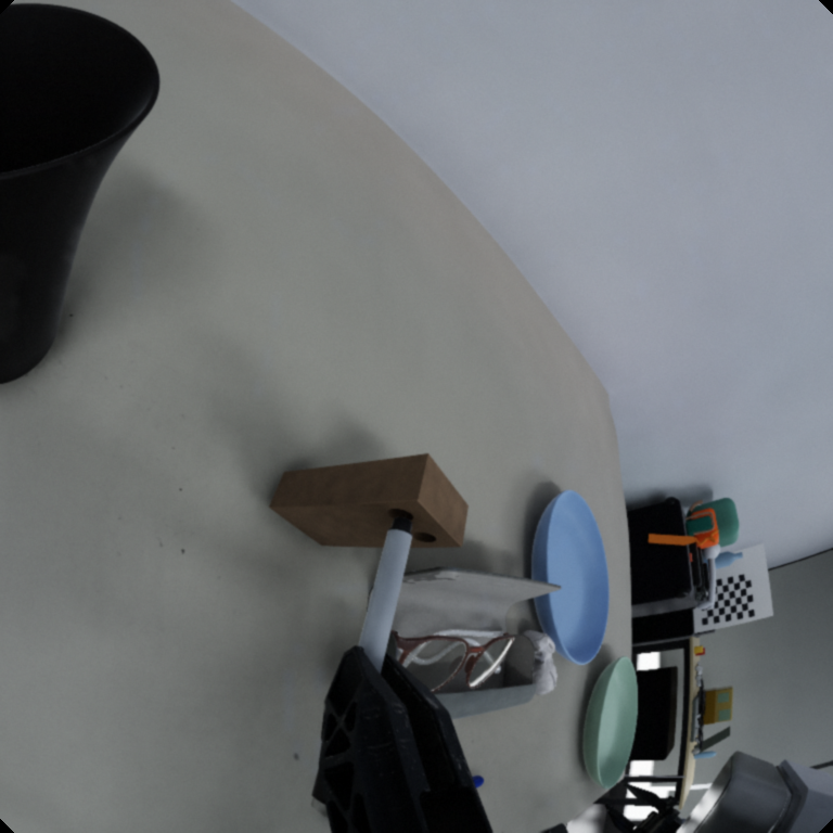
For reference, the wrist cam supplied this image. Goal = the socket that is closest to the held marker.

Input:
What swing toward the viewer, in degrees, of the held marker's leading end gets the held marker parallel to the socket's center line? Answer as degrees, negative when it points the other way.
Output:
-1
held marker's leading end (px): (403, 520)
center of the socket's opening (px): (400, 515)
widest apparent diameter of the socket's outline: 27 px
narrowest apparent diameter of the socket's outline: 11 px
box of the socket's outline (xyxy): [387, 508, 413, 521]
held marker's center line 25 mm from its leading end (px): (388, 583)
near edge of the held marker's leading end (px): (404, 516)
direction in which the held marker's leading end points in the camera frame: [0.20, -0.77, 0.61]
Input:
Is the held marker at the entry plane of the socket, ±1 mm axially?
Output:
no
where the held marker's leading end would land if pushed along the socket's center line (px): (404, 513)
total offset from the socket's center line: 2.9 mm
